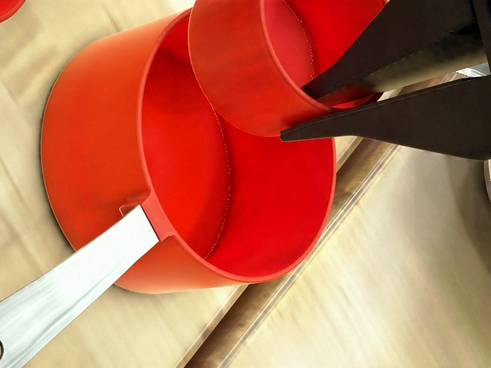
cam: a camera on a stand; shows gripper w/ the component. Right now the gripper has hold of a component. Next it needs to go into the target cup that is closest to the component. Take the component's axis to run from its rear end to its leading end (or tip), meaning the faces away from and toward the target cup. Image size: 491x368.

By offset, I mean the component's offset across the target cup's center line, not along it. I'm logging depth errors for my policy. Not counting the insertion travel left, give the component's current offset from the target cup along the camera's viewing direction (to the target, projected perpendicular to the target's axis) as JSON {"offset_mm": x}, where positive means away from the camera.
{"offset_mm": -6.2}

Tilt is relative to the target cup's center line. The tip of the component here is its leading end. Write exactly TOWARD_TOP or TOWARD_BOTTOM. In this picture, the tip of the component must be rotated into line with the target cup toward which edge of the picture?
TOWARD_TOP

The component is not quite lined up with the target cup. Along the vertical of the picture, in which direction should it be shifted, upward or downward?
Downward

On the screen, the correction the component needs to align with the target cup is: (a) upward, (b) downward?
(b) downward

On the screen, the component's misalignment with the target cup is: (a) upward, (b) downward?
(a) upward

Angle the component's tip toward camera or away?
toward

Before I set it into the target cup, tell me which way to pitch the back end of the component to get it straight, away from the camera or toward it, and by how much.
Away from the camera by 5°
